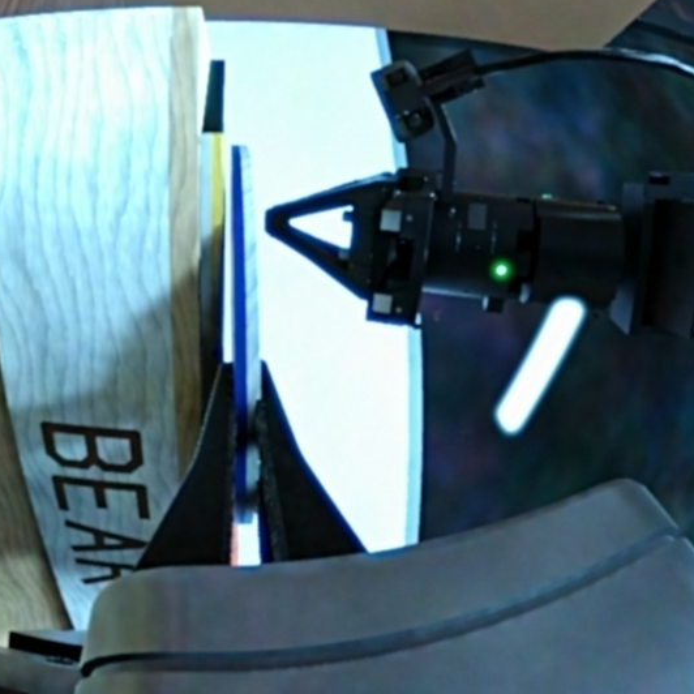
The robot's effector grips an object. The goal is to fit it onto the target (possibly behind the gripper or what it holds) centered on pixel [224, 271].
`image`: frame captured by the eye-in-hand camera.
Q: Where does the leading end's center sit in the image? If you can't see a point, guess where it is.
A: x=231, y=334
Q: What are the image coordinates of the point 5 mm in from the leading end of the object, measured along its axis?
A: x=244, y=334
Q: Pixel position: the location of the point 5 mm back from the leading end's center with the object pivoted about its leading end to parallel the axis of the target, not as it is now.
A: x=244, y=334
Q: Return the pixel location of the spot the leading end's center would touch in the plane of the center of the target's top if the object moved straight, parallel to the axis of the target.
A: x=224, y=334
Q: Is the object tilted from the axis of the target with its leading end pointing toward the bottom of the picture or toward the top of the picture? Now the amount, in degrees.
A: down, 0.6°
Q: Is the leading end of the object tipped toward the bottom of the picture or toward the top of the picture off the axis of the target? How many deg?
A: down, 0.6°
